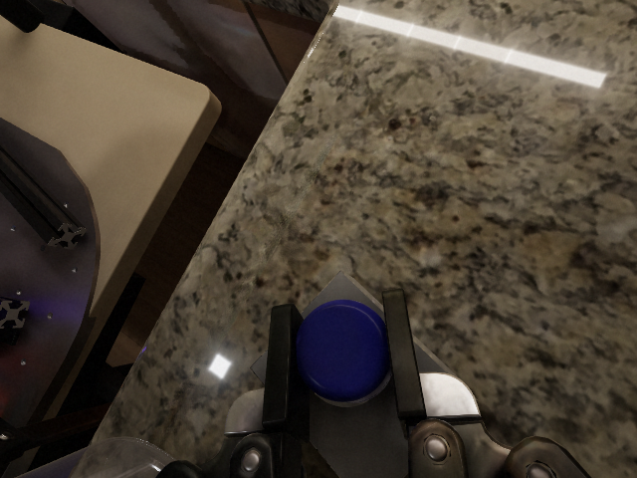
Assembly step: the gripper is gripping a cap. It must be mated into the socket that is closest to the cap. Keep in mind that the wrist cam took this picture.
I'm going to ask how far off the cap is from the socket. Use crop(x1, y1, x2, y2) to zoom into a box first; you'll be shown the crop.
crop(260, 240, 460, 440)
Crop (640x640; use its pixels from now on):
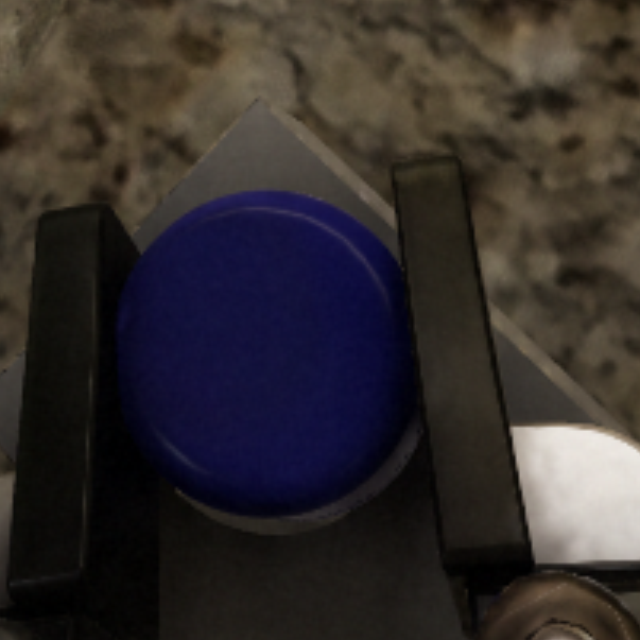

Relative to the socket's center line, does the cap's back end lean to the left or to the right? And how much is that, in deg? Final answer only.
0°

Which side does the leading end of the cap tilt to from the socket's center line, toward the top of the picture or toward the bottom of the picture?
Down

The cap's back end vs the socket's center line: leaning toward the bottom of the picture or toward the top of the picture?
Up

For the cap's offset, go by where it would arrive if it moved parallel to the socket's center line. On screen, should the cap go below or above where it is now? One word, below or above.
below

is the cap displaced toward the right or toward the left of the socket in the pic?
toward the right

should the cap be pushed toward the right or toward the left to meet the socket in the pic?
toward the left
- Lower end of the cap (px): [292, 372]
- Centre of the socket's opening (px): [265, 383]
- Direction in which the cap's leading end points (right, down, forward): [0.24, 0.44, 0.87]

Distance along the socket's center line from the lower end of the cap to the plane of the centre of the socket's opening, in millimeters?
Hard to tell when looking along the axis: roughly 5 to 19 mm. A look from the side would settle it.
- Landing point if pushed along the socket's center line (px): [301, 364]
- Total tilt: 14°
